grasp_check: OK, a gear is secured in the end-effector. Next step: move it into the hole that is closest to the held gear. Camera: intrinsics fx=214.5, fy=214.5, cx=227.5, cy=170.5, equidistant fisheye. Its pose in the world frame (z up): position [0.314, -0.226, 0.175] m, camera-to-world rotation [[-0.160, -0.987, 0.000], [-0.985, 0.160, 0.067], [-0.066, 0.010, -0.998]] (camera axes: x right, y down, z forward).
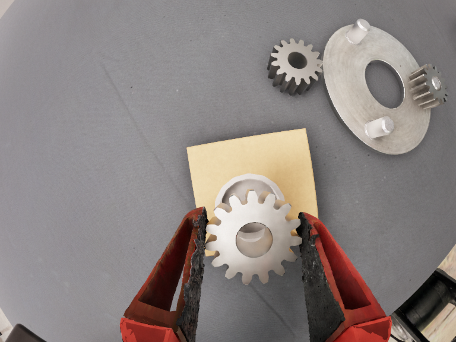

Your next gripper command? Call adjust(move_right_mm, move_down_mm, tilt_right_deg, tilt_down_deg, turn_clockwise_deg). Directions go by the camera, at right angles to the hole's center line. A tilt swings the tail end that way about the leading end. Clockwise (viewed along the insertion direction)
adjust(1.1, -2.7, -1, 5, 0)
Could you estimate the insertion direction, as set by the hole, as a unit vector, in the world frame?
[0.00, 0.00, -1.00]
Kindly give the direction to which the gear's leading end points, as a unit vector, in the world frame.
[-0.08, 0.03, -1.00]
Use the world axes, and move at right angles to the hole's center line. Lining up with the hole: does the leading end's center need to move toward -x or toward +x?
+x
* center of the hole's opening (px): [250, 209]
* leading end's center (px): [250, 228]
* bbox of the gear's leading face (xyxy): [211, 189, 289, 265]
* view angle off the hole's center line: 11.1°
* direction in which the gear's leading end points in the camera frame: [0.05, 0.07, 1.00]
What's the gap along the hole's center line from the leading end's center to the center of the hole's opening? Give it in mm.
Can't tell exactly when looking along the axis: roughly 30 to 46 mm. A look from the side would settle it.
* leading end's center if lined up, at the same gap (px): [253, 223]
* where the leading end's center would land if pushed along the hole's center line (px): [248, 213]
